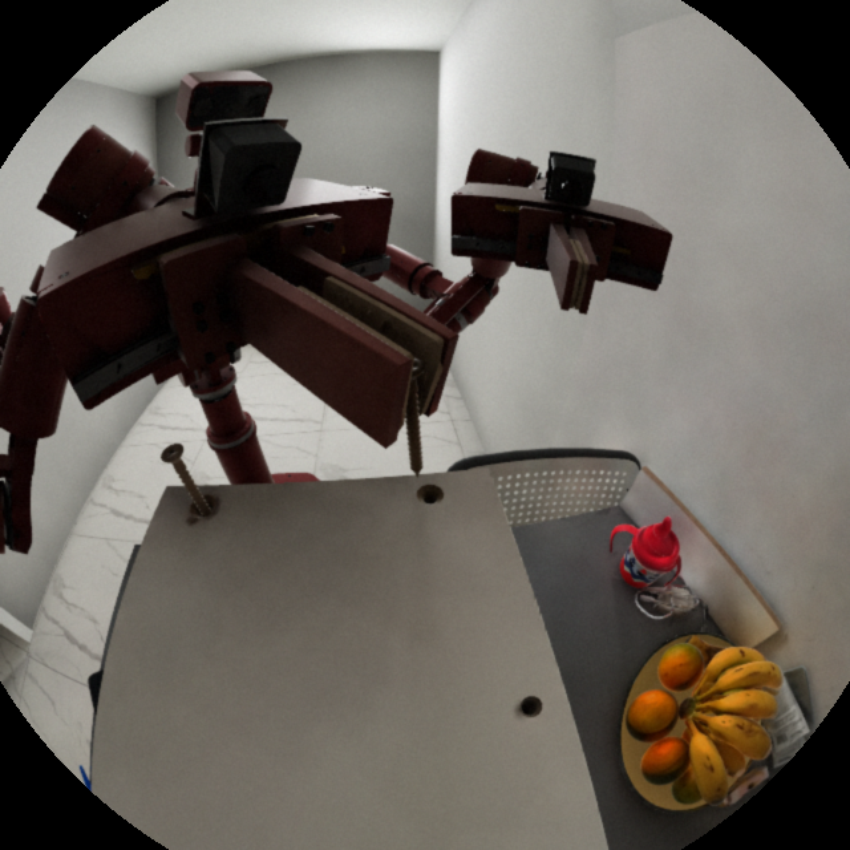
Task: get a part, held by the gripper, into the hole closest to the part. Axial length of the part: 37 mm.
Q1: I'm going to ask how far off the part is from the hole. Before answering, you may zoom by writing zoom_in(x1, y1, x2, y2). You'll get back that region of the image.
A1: zoom_in(330, 360, 510, 540)
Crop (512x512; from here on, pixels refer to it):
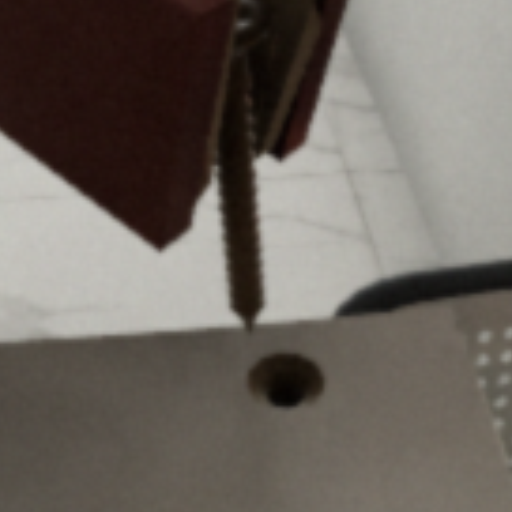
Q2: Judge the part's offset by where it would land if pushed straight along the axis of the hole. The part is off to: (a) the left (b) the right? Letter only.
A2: a
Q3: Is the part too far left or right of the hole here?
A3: left
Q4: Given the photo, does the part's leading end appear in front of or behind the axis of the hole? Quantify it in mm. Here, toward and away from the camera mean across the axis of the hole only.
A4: Behind, 3.7 mm
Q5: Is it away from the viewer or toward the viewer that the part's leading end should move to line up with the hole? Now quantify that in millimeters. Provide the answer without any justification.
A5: Toward, 3.7 mm
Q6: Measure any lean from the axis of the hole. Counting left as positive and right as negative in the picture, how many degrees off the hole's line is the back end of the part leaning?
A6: 3°
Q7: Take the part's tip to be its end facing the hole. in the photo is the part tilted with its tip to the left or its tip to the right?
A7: right
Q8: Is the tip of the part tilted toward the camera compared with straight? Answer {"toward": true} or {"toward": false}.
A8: {"toward": false}
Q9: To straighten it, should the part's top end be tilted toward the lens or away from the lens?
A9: Away from the lens, 4 degrees.
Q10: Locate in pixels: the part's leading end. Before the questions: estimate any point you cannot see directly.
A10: [250, 334]
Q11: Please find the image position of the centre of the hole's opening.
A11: [285, 381]
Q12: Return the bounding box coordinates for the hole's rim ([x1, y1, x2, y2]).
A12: [253, 357, 318, 406]
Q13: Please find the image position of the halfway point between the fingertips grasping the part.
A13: [251, 87]
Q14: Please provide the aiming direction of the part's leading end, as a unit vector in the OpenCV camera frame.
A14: [0.04, 0.75, 0.66]
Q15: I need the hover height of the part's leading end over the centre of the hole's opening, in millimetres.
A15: 2.8 mm
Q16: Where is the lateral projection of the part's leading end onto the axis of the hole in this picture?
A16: [286, 362]
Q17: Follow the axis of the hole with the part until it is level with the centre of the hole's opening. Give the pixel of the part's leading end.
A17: [250, 352]
